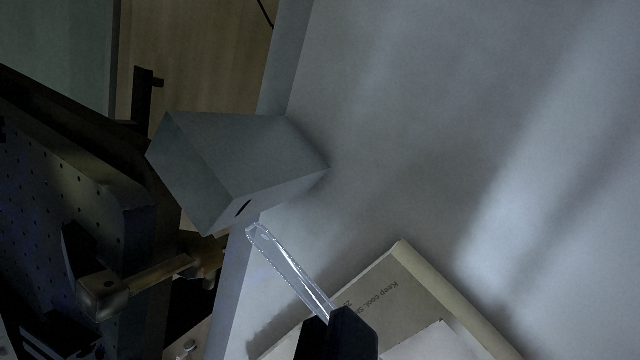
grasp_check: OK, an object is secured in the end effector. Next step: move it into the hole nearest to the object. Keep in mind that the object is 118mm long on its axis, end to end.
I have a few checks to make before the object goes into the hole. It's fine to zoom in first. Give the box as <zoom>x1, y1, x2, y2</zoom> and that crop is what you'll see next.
<zoom>160, 180, 320, 340</zoom>
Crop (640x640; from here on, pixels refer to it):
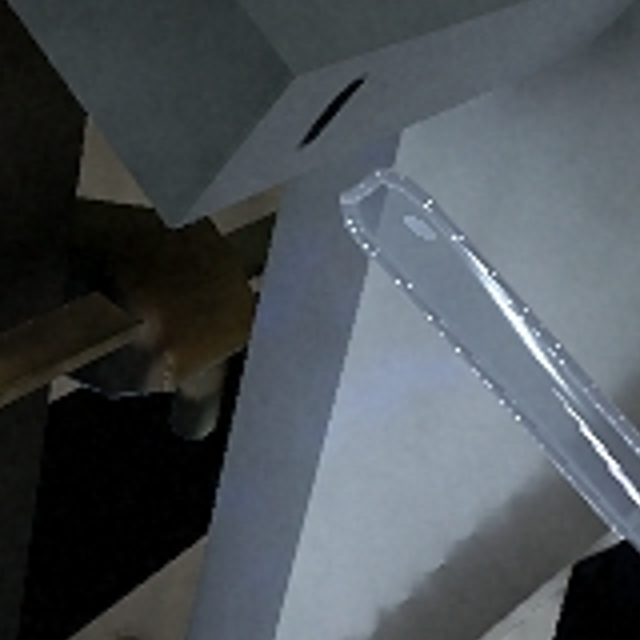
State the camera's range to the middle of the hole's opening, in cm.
11.5 cm
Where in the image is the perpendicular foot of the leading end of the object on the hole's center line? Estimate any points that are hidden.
(380, 180)
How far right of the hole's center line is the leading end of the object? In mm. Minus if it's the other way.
-2
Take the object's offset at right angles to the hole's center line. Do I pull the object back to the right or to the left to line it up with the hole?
right
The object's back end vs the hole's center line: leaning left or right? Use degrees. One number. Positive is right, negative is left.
4
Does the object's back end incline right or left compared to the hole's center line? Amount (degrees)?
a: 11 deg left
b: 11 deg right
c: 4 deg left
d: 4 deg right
d
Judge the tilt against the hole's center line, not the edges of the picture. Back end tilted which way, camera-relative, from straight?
Away from the camera.
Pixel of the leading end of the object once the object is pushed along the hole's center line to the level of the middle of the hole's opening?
(303, 111)
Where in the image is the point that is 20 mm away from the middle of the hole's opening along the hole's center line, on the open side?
(449, 270)
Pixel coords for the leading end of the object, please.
(356, 183)
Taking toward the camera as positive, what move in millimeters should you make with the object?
-6 mm
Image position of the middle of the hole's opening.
(329, 113)
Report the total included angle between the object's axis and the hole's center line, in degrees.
20 deg
